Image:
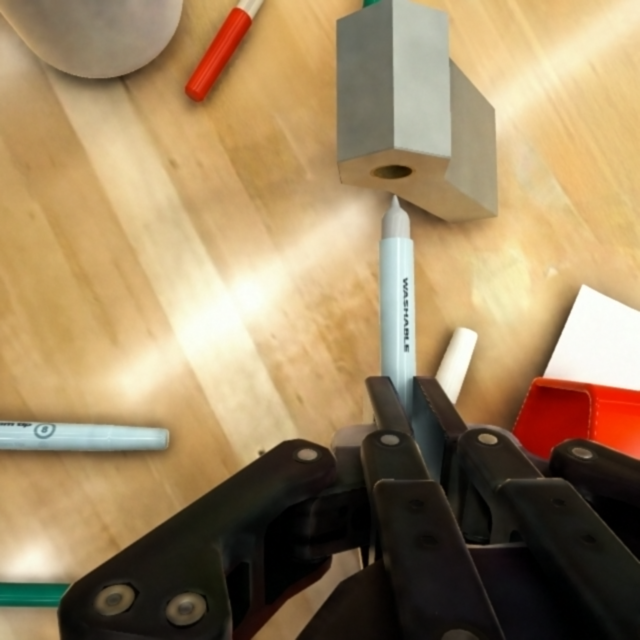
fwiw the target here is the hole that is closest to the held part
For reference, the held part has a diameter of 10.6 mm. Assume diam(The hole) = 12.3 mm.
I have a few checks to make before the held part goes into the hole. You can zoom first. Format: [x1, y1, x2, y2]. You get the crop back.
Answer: [270, 130, 480, 340]
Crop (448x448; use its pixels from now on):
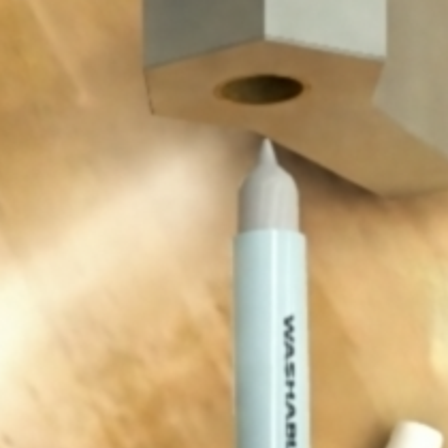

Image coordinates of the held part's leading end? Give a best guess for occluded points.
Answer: [266, 139]

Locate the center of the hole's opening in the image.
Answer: [261, 90]

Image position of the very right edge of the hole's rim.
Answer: [304, 88]

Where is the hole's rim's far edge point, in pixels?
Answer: [262, 104]

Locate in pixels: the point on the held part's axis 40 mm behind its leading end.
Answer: [270, 415]

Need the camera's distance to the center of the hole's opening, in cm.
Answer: 18.7 cm

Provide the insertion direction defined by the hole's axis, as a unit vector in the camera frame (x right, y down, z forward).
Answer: [0.00, -1.00, 0.09]

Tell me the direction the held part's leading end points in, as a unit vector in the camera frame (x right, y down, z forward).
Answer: [0.00, -0.99, 0.13]

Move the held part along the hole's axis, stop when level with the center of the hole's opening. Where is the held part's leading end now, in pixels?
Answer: [265, 80]

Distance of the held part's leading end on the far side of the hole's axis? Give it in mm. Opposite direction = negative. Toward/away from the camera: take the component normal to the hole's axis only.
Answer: -4.1

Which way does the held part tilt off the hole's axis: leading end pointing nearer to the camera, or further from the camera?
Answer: further

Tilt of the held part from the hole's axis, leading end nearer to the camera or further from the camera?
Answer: further
